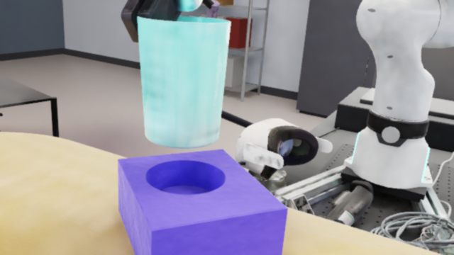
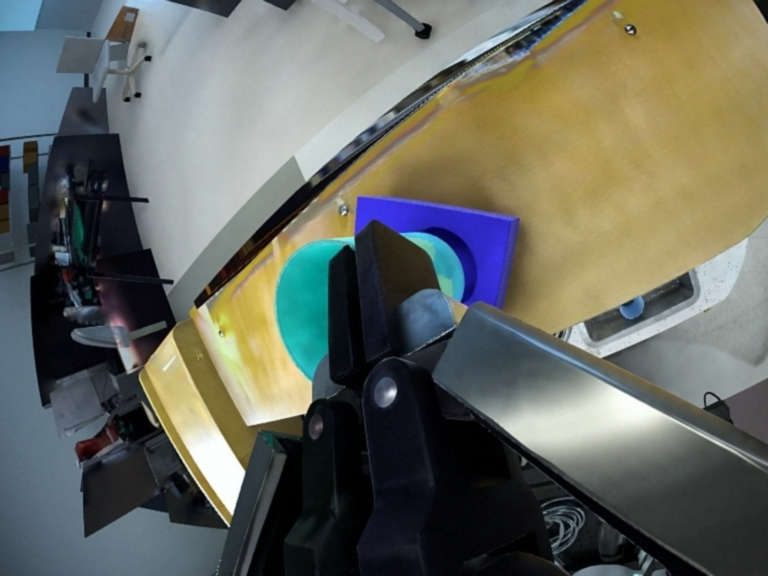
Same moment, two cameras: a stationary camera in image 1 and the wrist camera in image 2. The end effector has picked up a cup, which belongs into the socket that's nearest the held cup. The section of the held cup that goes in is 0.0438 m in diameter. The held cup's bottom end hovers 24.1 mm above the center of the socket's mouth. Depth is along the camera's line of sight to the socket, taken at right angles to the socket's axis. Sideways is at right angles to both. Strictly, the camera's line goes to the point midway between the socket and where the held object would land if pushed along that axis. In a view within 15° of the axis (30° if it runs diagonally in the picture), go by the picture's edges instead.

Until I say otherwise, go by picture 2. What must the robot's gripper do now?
Shift the cup 3.7 mm further from the camera. Then push it straight in.
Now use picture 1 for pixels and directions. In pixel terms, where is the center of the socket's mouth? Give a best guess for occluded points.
[186, 175]
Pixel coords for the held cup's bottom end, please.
[182, 135]
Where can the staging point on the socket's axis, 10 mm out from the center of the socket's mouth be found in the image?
[186, 160]
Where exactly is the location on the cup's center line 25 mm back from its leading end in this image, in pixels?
[183, 93]
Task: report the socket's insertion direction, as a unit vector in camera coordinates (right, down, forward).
[-0.07, 0.95, 0.31]
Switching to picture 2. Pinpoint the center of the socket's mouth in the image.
[432, 272]
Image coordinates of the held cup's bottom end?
[420, 279]
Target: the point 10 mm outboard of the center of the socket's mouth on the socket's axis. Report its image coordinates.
[425, 276]
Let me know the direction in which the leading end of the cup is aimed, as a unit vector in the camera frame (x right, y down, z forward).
[0.49, -0.23, 0.84]
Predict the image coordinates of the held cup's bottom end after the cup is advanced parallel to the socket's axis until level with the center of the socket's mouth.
[438, 269]
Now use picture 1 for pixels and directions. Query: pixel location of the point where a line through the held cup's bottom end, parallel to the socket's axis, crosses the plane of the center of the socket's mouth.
[180, 174]
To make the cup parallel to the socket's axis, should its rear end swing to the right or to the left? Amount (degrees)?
0.2° right
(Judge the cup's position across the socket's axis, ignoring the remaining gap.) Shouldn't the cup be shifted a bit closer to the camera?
Yes
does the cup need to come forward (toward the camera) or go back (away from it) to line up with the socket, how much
forward, 2.1 mm
